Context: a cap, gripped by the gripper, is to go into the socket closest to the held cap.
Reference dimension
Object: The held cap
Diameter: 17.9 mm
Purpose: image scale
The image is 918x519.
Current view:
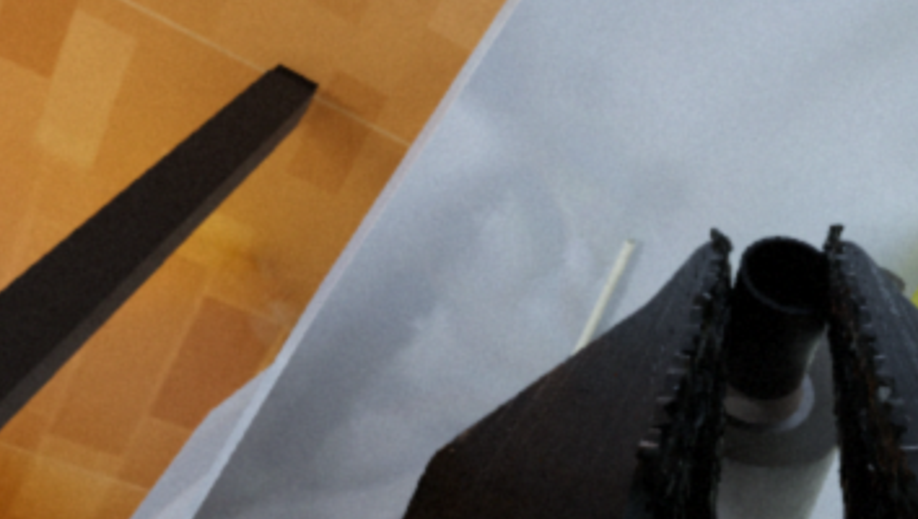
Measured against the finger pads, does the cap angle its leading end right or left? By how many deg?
13° left

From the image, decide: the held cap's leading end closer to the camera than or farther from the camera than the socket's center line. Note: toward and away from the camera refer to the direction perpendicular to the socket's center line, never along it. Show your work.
Leading end at (759, 362), socket at (753, 381)
Gap along the axis ≈ 3.4 mm
Pushed straight in, it lands at (755, 375)
Its miss has a component of 6.4 px farther from the camera
Scale that way ≈ 3.74 px/mm
Offset = 6.4 / 3.74 = 1.7 mm
Final answer: farther

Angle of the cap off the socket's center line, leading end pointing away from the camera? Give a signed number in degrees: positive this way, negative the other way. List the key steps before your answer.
If it were straight, the cap would be seen about 47° from end-on
It's seen about 39° from end-on
Its rear end leans 47 - 39 = 8° closer to the camera, so its leading end points farther from the camera
Final answer: 8
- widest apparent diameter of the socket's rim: 104 px
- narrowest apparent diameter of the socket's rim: 75 px
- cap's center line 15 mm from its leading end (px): (776, 311)
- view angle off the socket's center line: 46°
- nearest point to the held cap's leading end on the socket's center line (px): (757, 368)
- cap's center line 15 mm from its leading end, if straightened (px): (778, 303)
